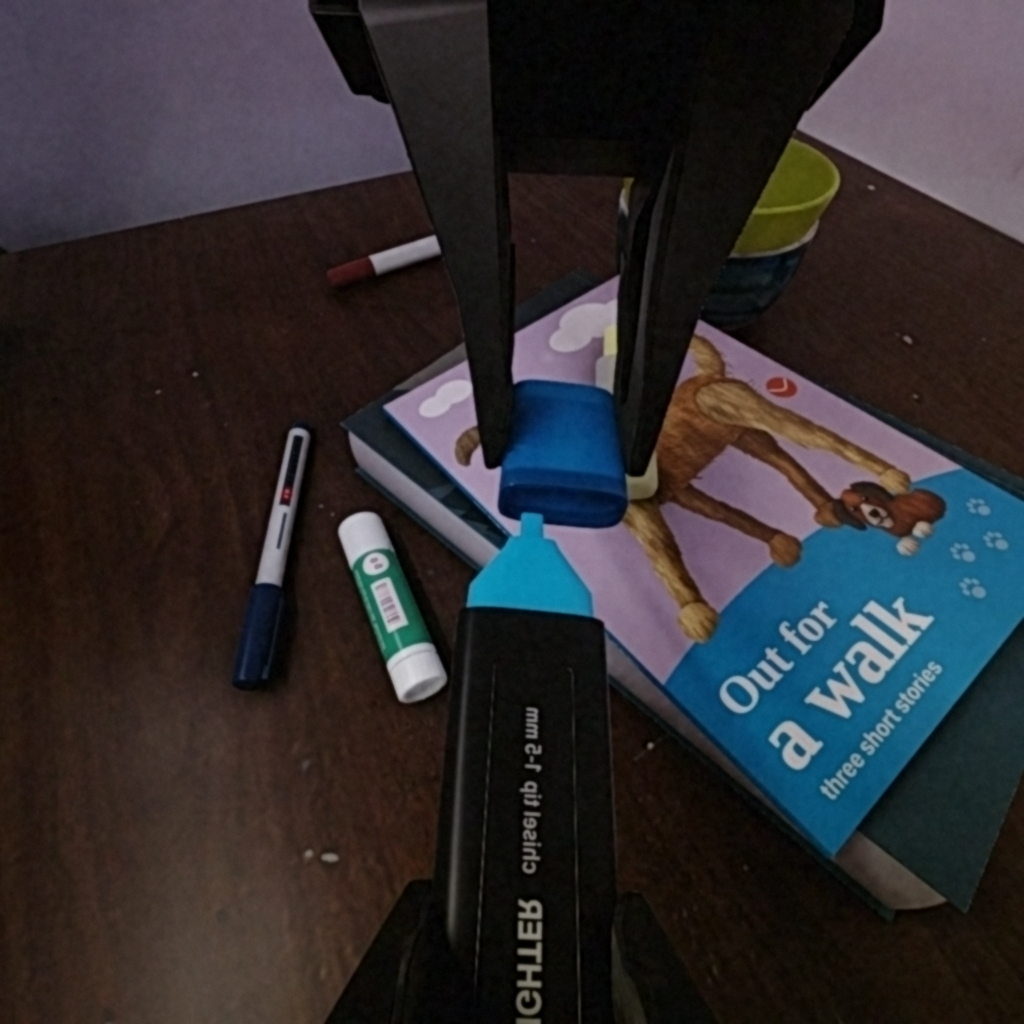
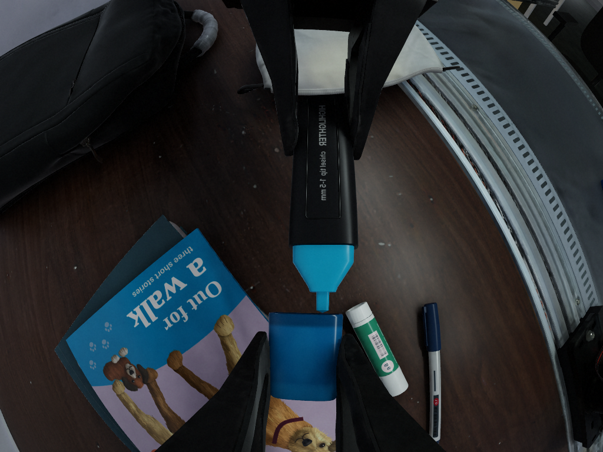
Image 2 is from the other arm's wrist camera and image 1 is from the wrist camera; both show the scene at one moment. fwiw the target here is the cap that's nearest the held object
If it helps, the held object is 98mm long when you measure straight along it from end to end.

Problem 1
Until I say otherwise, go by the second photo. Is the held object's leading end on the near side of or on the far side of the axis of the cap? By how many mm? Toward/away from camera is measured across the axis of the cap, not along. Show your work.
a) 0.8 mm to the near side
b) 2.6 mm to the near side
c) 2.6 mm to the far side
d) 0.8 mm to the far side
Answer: The second photo: leading end at (322, 312), cap at (306, 313)
The first photo: leading end at (532, 513), cap at (562, 507)
Let g be the gap along the axis, d the offset away from the second photo's camera, and s the offset to the right in the second photo
s ≈ 6.1 mm
In the second photo it looks 0.4 mm out along the axis: 1.0 g + 0.04 d = 0.4
In the first photo it looks 1.2 mm out along the axis: 0.81 g + 0.59 d - 0.09 s = 1.2
Solving: g = 0.3 mm, d = 2.6 mm
=> c
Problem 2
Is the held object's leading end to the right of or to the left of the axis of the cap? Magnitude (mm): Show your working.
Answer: Leading end at (322, 312), cap at (306, 313)
Gap along the axis ≈ 0.3 mm
Pushed straight in, it lands at (322, 313)
Its miss has a component of 16.4 px right
Scale that way ≈ 2.69 px/mm
Offset = 16.4 / 2.69 = 6.1 mm
=> 6.1 mm right
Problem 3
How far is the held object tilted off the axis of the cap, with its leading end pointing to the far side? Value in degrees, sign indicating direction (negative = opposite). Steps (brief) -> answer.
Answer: Leading end at (322, 312)
50 mm back along its center line: (323, 189)
If it were straight, that would be at (323, 189)
The difference has a component of 0.5 px to the far side
At about 0.96 px/mm, that's 0.5 / 0.96 = 0.5 mm
Its rear end leans asin(0.5 / 50) = 1° that way, so its leading end points to the near side
=> -1
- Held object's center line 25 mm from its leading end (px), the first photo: (529, 623)
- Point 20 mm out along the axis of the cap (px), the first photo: (563, 593)
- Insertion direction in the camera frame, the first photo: [0.04, -0.81, 0.58]
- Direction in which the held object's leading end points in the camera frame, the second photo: [-0.03, 0.96, -0.28]
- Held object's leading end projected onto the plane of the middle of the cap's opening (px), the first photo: (532, 511)
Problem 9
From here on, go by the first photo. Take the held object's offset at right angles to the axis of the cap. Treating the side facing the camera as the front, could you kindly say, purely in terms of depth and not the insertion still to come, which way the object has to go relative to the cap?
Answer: Toward the front
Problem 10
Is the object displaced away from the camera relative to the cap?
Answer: Yes
